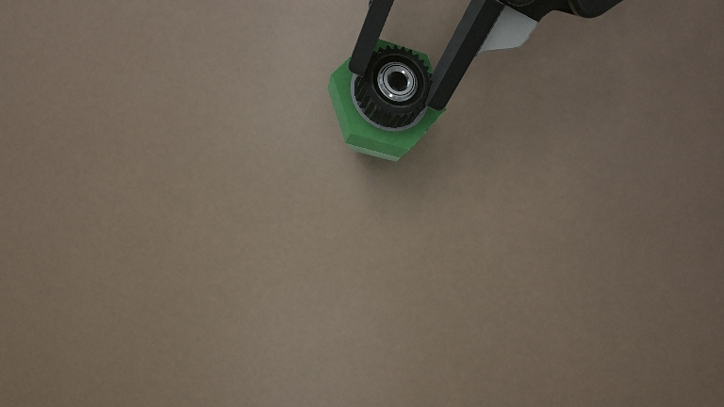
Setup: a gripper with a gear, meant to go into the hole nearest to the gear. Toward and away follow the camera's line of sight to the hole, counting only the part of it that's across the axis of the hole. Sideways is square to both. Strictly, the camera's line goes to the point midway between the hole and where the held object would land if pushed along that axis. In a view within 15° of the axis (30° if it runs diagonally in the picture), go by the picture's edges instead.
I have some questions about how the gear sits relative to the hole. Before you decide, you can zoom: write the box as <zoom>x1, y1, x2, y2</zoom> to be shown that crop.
<zoom>300, 10, 460, 170</zoom>
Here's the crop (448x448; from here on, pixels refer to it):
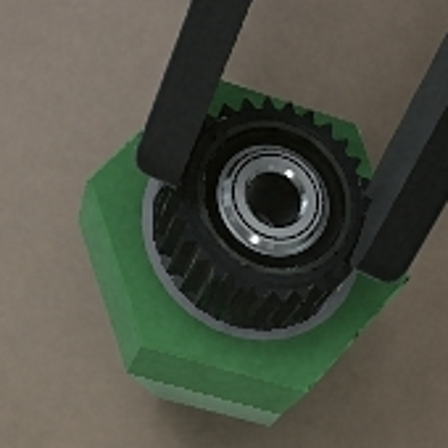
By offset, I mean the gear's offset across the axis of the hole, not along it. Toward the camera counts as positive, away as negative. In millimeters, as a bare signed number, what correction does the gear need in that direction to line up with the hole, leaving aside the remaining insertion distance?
-2.8
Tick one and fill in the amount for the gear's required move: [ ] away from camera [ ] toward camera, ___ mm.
Away from camera, 2.8 mm
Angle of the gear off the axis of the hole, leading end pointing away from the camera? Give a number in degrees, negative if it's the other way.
0
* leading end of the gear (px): (250, 237)
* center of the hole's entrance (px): (254, 229)
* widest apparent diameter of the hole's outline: 212 px
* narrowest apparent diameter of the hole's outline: 188 px
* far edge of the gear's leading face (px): (296, 163)
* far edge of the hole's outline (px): (304, 150)
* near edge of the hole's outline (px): (202, 311)
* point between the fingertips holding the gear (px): (267, 209)
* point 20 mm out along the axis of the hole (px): (299, 157)
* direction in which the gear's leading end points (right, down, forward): [-0.21, 0.13, 0.97]
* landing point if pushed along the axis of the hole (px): (245, 243)
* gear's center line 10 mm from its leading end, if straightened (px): (271, 204)
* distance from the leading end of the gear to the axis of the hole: 2.8 mm
